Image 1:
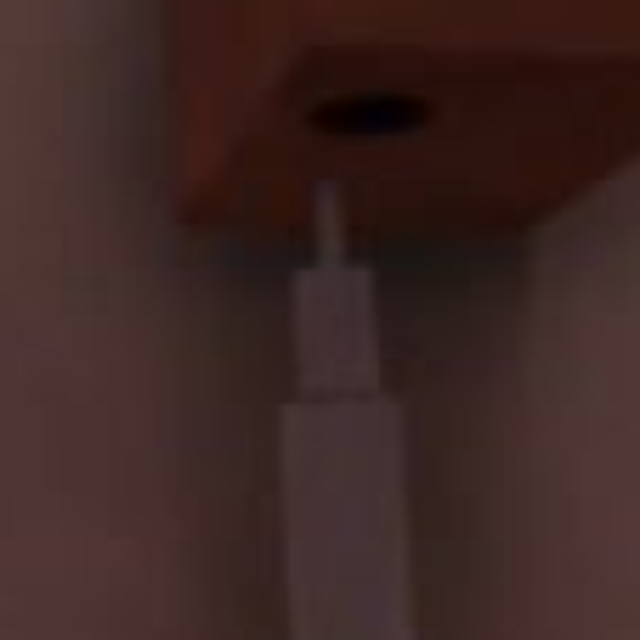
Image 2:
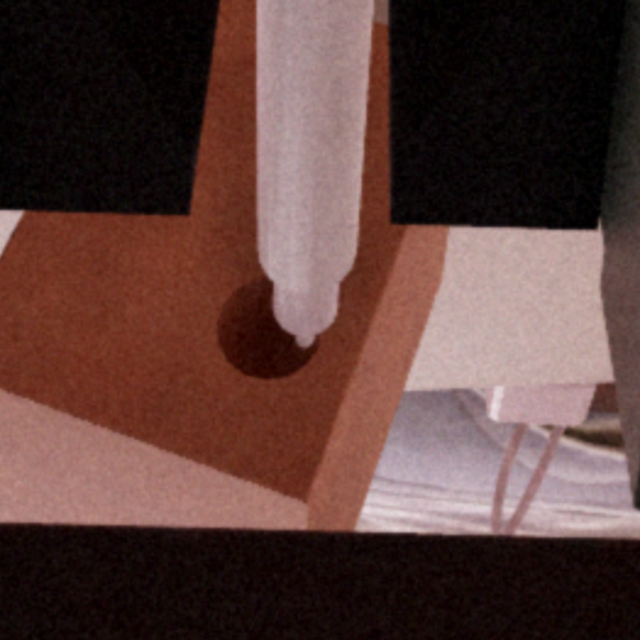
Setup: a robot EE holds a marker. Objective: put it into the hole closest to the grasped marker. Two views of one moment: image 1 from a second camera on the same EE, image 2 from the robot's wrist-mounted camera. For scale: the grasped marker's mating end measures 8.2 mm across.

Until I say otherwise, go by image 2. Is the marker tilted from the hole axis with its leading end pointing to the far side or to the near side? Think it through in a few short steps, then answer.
Leading end at (304, 342)
30 mm back along its center line: (310, 151)
If it were straight, that would be at (306, 178)
The difference has a component of 27.4 px to the far side
At about 11.76 px/mm, that's 27.4 / 11.76 = 2.3 mm
Its rear end leans asin(2.3 / 30) = 4° that way, so its leading end points to the near side
So: near side

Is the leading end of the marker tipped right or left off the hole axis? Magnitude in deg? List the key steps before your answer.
Leading end at (304, 342)
30 mm back along its center line: (310, 151)
If it were straight, that would be at (306, 178)
The difference has a component of 4.9 px right
At about 12.99 px/mm, that's 4.9 / 12.99 = 0.4 mm
Its rear end leans asin(0.4 / 30) = 1° that way, so its leading end points left
So: left, 1°

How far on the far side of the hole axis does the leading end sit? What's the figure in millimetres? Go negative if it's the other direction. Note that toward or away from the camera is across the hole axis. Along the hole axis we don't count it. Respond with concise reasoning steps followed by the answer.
Image 2: leading end at (304, 342), hole at (269, 327)
Image 1: leading end at (328, 183), hole at (371, 116)
Let g be the gap along the axis, d the offset away from image 2's camera, and s the offset to the right in image 2
s ≈ 3.1 mm
In image 2 it looks -1.4 mm out along the axis: 0.4 g + 0.92 d - 0.02 s = -1.4
In image 1 it looks 4.6 mm out along the axis: 0.96 g + 0.3 d + 0.02 s = 4.6
Solving: g = 6.0 mm, d = -4.1 mm
So: -4.1

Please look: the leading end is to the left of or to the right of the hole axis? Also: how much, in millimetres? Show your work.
Leading end at (304, 342), hole at (269, 327)
Gap along the axis ≈ 6.0 mm
Pushed straight in, it lands at (304, 370)
Its miss has a component of 34.0 px right
Scale that way ≈ 10.9 px/mm
Offset = 34.0 / 10.9 = 3.1 mm
So: right, 3.1 mm
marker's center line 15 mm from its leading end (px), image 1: (339, 392)
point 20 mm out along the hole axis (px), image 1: (389, 381)
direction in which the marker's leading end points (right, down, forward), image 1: [-0.05, -1.00, 0.08]
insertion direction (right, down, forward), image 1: [-0.05, -0.99, 0.16]
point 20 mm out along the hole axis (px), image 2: (267, 227)
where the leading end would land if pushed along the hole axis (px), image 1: (323, 103)

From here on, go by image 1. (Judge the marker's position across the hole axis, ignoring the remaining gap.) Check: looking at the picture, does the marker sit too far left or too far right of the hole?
Too far left

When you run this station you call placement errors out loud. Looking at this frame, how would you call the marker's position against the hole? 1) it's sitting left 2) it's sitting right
1

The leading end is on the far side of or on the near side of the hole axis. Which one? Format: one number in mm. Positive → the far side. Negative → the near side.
-3.8

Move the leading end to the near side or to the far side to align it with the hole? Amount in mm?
far side, 3.8 mm
